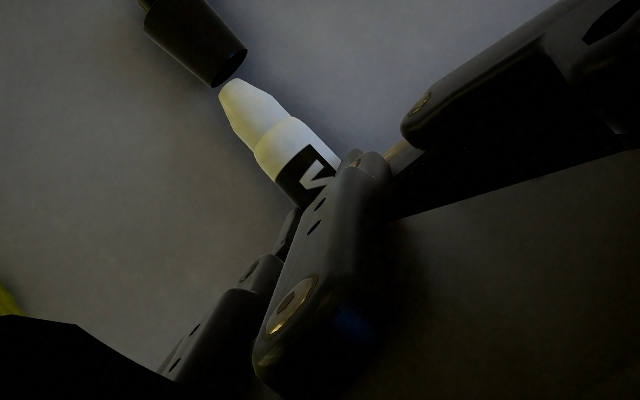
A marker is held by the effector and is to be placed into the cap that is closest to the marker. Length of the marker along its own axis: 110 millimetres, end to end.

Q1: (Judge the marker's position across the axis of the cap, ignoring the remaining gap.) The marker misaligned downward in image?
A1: Yes
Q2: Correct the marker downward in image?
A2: No
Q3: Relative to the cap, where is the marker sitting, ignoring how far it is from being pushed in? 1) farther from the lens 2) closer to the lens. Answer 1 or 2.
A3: 2
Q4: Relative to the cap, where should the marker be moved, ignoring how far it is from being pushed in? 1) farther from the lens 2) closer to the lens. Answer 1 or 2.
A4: 1
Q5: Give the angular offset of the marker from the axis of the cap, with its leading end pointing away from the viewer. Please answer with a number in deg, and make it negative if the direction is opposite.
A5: 10
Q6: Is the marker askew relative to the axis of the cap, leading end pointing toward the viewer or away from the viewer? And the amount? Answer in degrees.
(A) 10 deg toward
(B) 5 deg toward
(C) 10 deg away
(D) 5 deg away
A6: C
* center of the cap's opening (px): (228,67)
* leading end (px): (229,88)
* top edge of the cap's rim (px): (246,49)
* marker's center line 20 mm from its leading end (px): (277,139)
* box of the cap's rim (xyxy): [210, 48, 246, 86]
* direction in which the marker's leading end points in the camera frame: [-0.68, -0.73, 0.12]
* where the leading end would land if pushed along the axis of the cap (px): (217,76)
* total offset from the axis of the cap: 4 mm
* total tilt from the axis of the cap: 10 deg
